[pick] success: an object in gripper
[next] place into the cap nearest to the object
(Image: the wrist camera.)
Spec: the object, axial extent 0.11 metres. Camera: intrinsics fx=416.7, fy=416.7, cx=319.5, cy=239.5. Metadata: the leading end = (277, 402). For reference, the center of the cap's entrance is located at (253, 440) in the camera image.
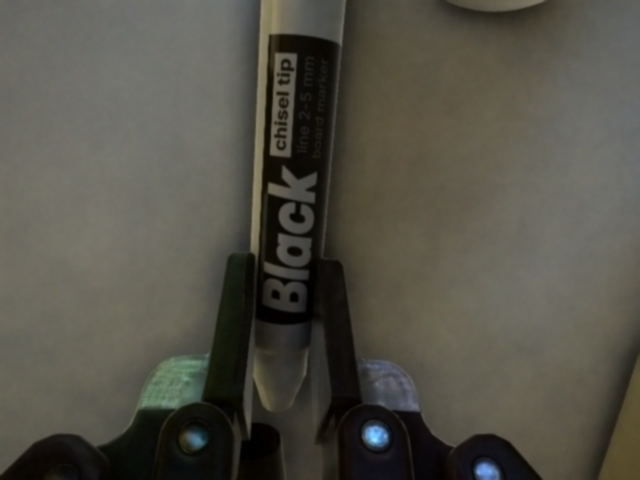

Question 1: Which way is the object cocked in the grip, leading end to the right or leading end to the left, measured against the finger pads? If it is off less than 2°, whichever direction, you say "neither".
neither
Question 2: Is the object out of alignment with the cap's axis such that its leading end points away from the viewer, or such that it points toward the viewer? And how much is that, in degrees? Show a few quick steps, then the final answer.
If it were straight, the object would be seen about 55° from end-on
It's seen about 54° from end-on
Its tail end leans 55 - 54 = 1° toward the viewer, so its leading end points away from the viewer
Answer: away, 1°
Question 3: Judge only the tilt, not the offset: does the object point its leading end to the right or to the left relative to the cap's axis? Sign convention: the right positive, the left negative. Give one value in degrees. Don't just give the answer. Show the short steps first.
Leading end at (277, 402)
50 mm back along its center line: (288, 225)
If it were straight, that would be at (272, 224)
The difference has a component of 16.1 px to the right
At about 4.09 px/mm, that's 16.1 / 4.09 = 3.9 mm
Its tail end leans asin(3.9 / 50) = 4° that way, so its leading end points to the left
Answer: -4
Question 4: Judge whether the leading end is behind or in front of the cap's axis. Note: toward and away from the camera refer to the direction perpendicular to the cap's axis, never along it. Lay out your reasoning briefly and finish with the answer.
Leading end at (277, 402), cap at (253, 440)
Gap along the axis ≈ 9.7 mm
Pushed straight in, it lands at (278, 433)
Its miss has a component of 5.2 px away from the viewer
Scale that way ≈ 2.49 px/mm
Offset = 5.2 / 2.49 = 2.1 mm
Answer: behind
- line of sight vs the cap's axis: 51°
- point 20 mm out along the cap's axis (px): (250, 375)
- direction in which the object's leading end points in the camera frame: [-0.08, 0.96, 0.26]
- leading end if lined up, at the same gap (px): (251, 409)
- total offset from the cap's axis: 7.2 mm
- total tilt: 5°
